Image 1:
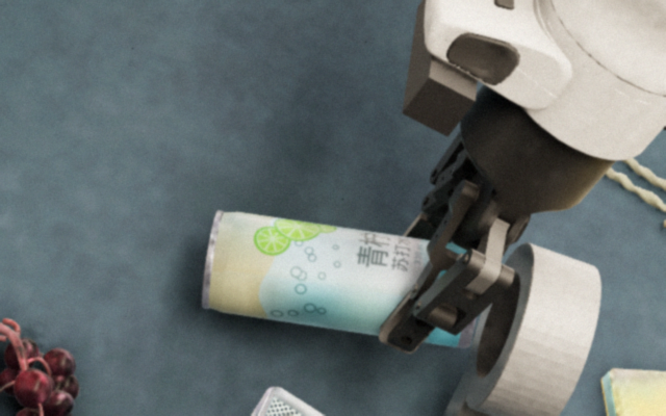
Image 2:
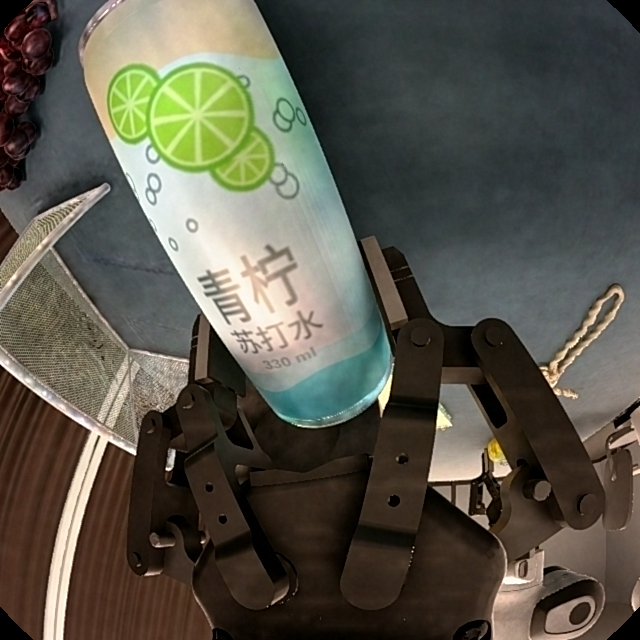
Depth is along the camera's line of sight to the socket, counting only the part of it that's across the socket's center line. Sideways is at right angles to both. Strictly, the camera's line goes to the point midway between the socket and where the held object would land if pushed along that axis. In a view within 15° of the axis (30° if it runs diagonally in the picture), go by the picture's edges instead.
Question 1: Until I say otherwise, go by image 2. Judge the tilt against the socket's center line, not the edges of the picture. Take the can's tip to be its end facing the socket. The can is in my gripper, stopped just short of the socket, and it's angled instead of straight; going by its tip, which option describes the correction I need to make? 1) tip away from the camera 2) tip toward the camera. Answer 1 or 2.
1
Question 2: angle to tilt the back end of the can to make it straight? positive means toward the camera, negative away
+12°
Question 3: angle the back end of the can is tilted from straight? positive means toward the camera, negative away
-12°
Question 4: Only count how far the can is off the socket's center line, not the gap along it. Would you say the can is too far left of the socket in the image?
No
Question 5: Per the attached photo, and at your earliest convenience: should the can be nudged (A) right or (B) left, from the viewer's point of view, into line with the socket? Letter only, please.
B
